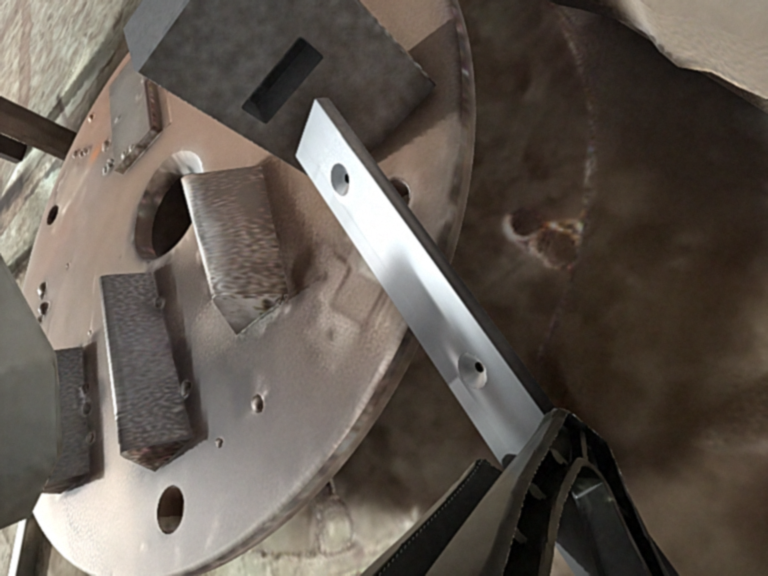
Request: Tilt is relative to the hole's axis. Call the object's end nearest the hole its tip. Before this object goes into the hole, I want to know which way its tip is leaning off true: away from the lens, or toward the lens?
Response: Toward the lens

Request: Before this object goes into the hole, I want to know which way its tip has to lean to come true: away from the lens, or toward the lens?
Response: Away from the lens

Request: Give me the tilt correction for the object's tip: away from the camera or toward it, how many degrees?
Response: Away from the camera, 14.4°

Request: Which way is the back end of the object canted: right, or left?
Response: It's canted right.

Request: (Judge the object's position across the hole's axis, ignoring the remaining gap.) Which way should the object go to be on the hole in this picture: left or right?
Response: left

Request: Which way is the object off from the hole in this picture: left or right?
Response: right

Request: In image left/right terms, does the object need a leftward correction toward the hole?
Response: Yes

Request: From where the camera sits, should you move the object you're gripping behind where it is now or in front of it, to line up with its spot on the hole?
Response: In front

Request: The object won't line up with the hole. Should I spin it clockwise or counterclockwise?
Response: Spin it 30.2° clockwise.

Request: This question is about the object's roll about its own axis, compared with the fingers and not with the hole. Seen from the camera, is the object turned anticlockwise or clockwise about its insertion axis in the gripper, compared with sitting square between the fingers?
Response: Anticlockwise
